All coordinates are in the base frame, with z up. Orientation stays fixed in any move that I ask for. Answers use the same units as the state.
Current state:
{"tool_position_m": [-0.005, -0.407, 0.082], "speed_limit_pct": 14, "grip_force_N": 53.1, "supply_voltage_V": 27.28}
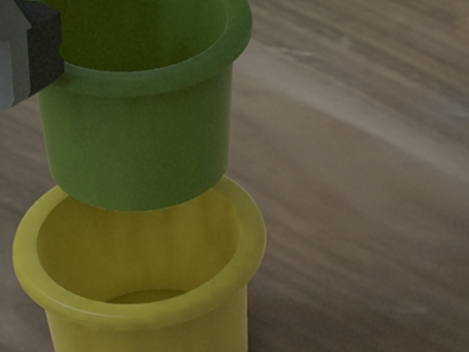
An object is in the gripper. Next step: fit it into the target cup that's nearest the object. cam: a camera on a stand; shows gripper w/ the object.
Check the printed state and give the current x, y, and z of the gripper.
[-0.005, -0.407, 0.082]

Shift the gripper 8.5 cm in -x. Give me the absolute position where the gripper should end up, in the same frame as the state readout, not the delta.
[-0.090, -0.407, 0.082]

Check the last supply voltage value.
27.28 V

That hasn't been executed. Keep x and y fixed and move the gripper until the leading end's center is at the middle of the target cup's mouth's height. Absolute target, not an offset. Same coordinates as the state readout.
[-0.005, -0.407, 0.069]
